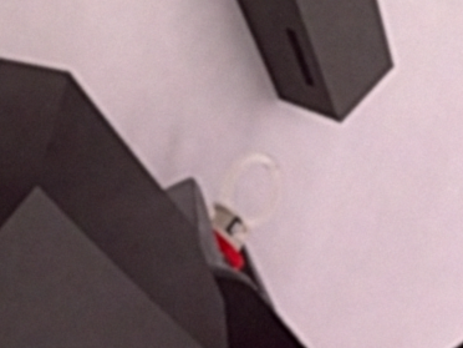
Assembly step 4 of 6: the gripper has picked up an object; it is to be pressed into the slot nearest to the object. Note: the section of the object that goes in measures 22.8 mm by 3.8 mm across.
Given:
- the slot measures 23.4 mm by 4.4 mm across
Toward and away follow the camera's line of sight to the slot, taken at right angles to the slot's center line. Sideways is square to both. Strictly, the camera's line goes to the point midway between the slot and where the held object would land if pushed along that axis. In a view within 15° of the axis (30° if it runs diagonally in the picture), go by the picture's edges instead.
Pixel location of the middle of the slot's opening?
[300, 58]

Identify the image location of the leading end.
[275, 162]

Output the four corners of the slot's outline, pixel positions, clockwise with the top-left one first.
[284, 27], [294, 29], [315, 88], [305, 84]

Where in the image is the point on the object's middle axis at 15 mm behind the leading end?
[245, 200]

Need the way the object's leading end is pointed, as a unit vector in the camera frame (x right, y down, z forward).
[0.57, -0.74, 0.36]

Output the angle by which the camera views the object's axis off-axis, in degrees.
68

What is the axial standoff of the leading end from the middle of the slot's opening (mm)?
29.4

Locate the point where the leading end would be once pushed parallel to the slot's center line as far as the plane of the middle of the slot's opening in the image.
[335, 99]

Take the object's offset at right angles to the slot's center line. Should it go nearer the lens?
Yes

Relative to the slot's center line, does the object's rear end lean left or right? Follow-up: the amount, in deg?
5° right

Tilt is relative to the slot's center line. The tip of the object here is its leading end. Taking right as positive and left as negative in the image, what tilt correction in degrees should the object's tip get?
5°

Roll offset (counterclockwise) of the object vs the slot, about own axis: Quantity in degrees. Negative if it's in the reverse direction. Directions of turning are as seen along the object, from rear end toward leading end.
+8

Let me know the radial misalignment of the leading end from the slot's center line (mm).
17.1
